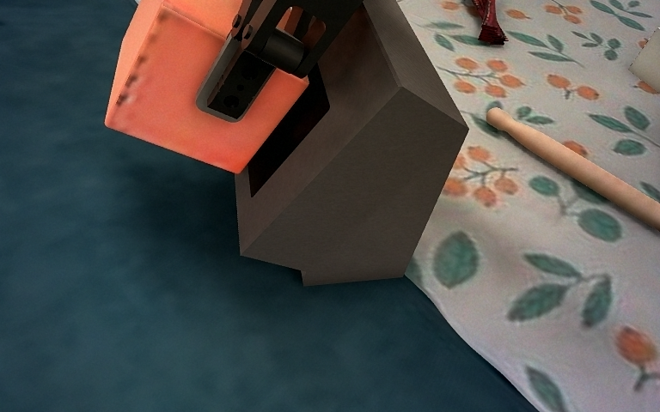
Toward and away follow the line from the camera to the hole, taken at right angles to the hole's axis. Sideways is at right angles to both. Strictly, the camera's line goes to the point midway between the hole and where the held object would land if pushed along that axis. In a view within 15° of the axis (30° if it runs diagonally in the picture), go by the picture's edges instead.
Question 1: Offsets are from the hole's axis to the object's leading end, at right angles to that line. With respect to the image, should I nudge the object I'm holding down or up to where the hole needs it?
down

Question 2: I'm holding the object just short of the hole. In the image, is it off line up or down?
up

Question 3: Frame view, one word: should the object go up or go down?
down

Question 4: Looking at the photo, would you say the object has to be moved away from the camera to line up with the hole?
No
